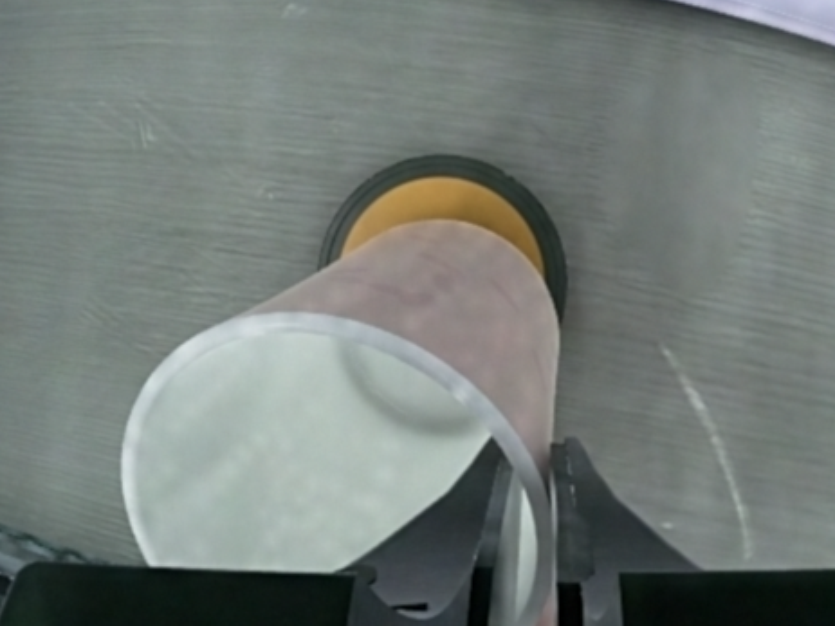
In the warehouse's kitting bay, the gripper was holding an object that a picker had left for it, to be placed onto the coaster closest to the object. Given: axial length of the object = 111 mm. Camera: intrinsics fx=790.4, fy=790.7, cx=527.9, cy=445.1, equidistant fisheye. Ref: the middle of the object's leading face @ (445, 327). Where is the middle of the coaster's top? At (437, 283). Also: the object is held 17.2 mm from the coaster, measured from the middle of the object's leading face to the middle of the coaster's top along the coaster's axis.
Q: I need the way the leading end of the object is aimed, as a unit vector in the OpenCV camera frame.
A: [0.11, -0.47, 0.87]

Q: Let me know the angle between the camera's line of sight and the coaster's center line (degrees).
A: 13°

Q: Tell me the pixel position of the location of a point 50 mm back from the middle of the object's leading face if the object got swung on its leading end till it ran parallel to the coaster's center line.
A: (400, 352)

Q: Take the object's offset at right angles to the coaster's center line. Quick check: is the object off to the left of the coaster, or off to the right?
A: It's off to the right.

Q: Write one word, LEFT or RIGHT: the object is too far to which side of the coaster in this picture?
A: RIGHT

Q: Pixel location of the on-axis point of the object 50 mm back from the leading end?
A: (403, 397)

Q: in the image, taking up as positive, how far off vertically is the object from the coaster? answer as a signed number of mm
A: -12.3 mm

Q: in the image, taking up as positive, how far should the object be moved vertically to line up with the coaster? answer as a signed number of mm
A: +12.3 mm

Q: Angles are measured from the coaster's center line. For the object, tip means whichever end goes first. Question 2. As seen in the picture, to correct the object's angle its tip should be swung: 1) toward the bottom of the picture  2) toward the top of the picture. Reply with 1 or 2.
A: 1

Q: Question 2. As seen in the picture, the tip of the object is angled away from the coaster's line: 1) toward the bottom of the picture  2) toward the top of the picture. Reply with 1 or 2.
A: 2

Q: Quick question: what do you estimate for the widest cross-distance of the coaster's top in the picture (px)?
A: 257 px

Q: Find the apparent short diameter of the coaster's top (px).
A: 251 px

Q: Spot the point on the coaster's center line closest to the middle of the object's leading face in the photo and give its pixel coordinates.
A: (424, 287)
